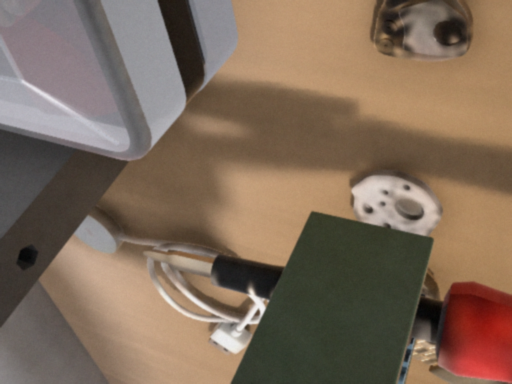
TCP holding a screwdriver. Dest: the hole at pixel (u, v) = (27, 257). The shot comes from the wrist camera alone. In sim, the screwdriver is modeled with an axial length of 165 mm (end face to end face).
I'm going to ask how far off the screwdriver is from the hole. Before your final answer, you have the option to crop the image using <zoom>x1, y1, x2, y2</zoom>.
<zoom>0, 50, 300, 350</zoom>
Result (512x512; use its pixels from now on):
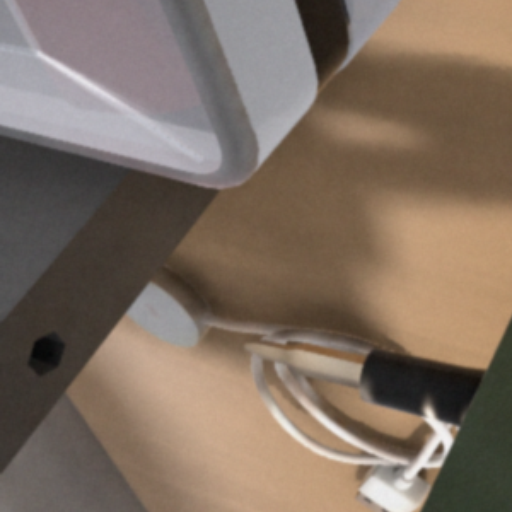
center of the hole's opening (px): (47, 354)
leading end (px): (246, 345)
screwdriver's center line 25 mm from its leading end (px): (418, 386)
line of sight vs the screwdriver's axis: 60°
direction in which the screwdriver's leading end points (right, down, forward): [-0.92, -0.17, 0.36]
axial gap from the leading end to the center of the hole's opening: 33.6 mm
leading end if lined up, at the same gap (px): (223, 414)
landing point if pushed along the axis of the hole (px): (68, 292)
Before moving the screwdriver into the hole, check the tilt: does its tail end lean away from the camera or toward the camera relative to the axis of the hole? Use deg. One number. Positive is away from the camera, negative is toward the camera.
6
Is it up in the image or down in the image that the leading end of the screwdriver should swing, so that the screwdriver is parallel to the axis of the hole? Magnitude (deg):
up, 3°
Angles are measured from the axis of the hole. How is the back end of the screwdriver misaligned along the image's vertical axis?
Tilted up
